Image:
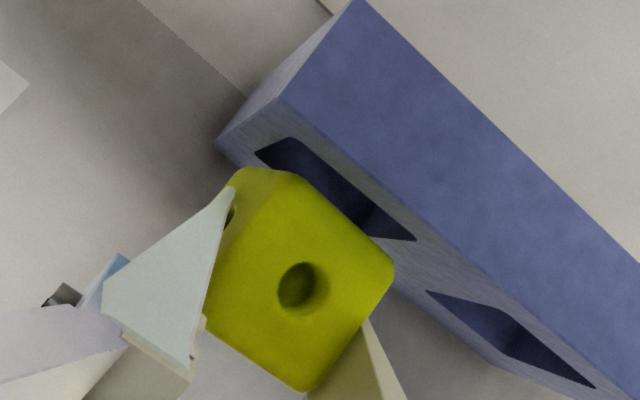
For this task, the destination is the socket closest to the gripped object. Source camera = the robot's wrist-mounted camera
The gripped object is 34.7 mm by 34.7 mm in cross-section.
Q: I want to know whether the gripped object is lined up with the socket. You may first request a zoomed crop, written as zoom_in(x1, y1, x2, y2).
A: zoom_in(170, 60, 480, 370)
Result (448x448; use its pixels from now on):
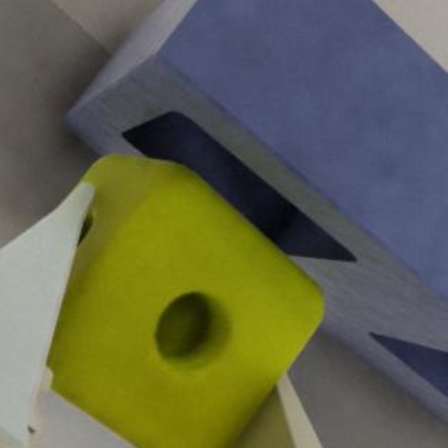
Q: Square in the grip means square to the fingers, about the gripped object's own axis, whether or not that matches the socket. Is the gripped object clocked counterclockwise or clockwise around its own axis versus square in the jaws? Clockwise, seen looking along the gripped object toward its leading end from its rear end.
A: Clockwise
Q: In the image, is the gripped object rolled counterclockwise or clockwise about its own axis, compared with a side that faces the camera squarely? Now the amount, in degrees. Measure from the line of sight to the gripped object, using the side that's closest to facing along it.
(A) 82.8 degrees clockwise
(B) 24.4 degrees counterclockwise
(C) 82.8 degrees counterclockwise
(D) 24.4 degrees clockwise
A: D
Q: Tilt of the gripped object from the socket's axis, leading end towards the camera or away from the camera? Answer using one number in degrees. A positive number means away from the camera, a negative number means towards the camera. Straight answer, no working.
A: -1.4
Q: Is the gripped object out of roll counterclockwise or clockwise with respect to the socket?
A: Clockwise
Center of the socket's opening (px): x=229, y=192
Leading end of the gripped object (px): x=215, y=218
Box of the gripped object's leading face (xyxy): [105, 146, 341, 300]
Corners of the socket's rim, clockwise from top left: x=118, y=134, x=177, y=108, x=364, y=263, x=266, y=252
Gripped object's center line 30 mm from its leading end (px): x=100, y=371
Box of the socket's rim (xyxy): [118, 108, 364, 263]
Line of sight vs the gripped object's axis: 79.7 degrees
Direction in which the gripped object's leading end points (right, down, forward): [0.59, -0.78, 0.19]
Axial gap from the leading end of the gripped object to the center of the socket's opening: 4.8 mm
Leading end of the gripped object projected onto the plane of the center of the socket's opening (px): x=232, y=194
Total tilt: 2.1 degrees
